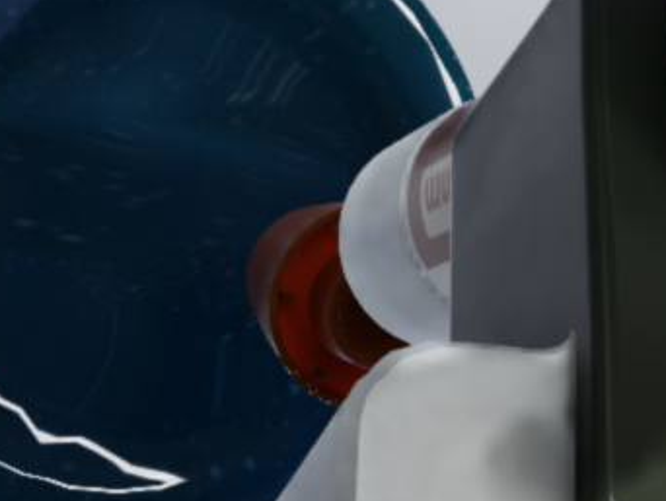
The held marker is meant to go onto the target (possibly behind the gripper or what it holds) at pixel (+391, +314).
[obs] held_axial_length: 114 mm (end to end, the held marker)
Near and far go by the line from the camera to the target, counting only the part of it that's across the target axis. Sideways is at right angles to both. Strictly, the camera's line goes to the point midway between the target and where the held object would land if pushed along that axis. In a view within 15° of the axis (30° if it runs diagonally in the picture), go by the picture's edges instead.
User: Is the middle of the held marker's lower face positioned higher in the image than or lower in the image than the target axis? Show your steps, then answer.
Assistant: Leading end at [443, 242], target at [391, 314]
Gap along the axis ≈ 10.8 mm
Pushed straight on, it lands at [409, 230]
Its miss has a component of 84.2 px toward the top of the picture
Scale that way ≈ 11.56 px/mm
Offset = 84.2 / 11.56 = 7.3 mm
=> higher
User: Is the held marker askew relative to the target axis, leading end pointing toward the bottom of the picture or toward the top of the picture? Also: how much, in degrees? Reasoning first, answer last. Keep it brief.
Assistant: Leading end at [443, 242]
10 mm back along its center line: [484, 223]
If it were straight, that would be at [478, 253]
The difference has a component of 30.7 px toward the top of the picture
At about 12.72 px/mm, that's 30.7 / 12.72 = 2.4 mm
Its rear end leans asin(2.4 / 10) = 14° that way, so its leading end points toward the bottom of the picture
=> down, 14°
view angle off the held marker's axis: 21°
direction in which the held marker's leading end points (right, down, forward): [-0.45, 0.20, 0.87]
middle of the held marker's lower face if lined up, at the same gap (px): [424, 330]
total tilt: 14°
